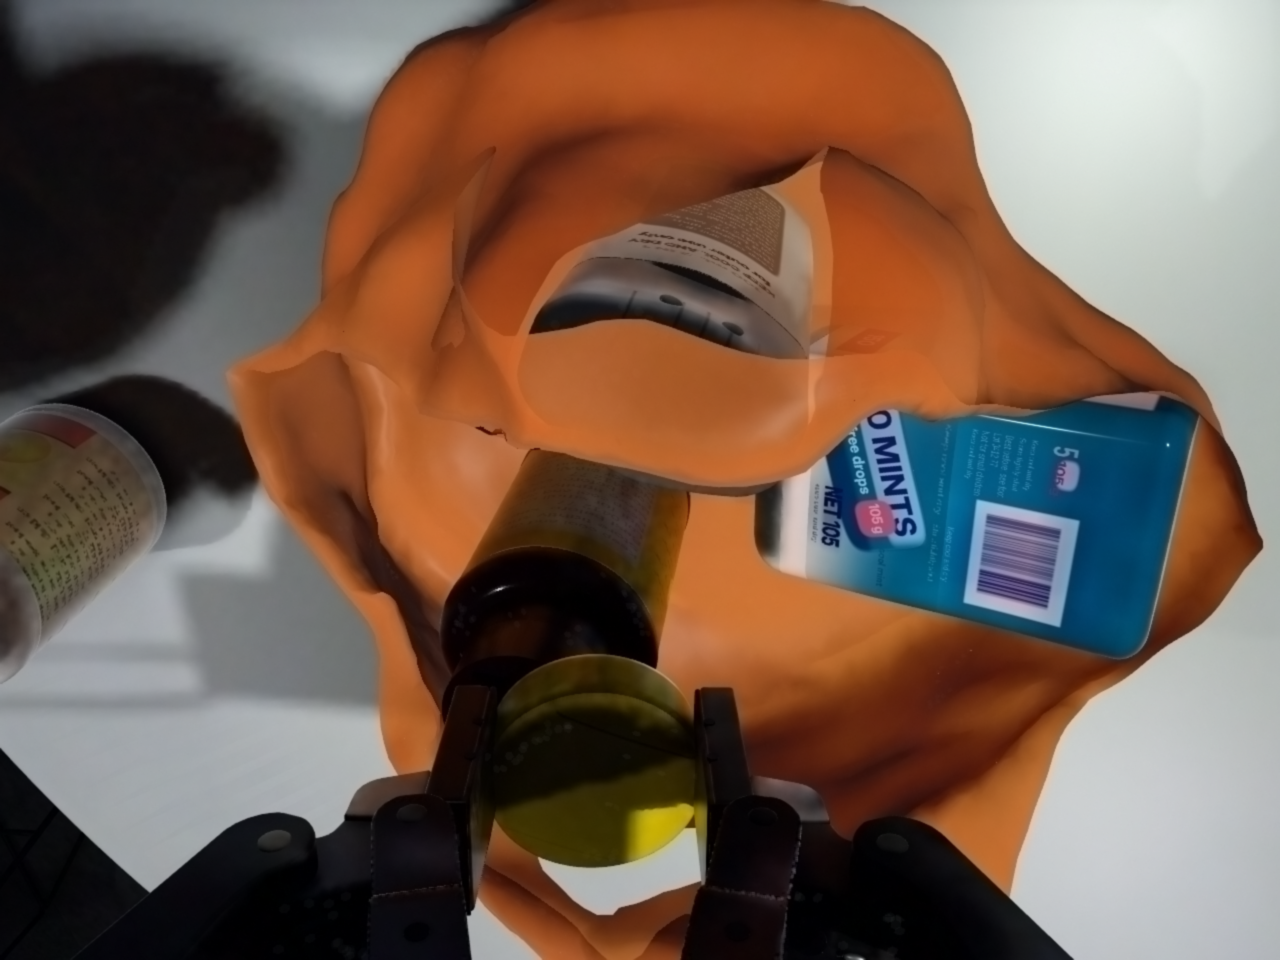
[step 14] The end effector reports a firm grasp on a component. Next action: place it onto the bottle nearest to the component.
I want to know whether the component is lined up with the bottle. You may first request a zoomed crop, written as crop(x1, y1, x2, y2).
crop(320, 420, 860, 960)
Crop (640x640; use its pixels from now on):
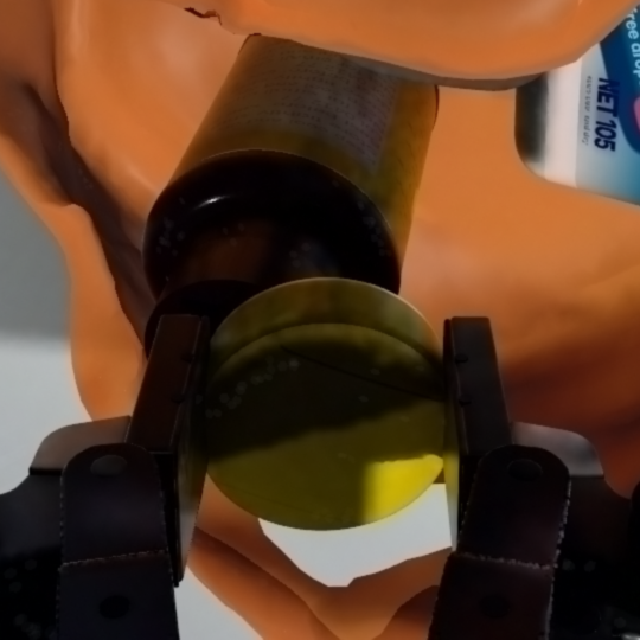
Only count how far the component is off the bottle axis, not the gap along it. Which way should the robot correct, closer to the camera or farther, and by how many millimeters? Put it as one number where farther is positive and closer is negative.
+8.2 mm
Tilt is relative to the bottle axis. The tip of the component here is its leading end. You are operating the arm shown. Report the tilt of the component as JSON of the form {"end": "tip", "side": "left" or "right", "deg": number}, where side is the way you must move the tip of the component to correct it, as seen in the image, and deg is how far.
{"end": "tip", "side": "right", "deg": 10.7}
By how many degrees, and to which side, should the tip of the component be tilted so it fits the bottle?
10.7° to the right
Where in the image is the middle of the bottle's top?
(236, 357)
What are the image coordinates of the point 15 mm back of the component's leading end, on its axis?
(325, 441)
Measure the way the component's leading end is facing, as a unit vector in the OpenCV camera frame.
[-0.05, -0.46, 0.89]
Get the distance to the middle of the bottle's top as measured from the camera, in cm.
22.5 cm
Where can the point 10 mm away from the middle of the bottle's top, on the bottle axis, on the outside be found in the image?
(221, 396)
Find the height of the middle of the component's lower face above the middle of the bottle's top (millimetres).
6.9 mm
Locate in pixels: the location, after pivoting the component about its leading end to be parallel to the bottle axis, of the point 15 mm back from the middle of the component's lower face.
(306, 441)
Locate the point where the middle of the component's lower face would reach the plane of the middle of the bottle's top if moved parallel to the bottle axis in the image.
(332, 349)
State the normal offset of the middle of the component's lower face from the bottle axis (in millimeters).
17.2 mm
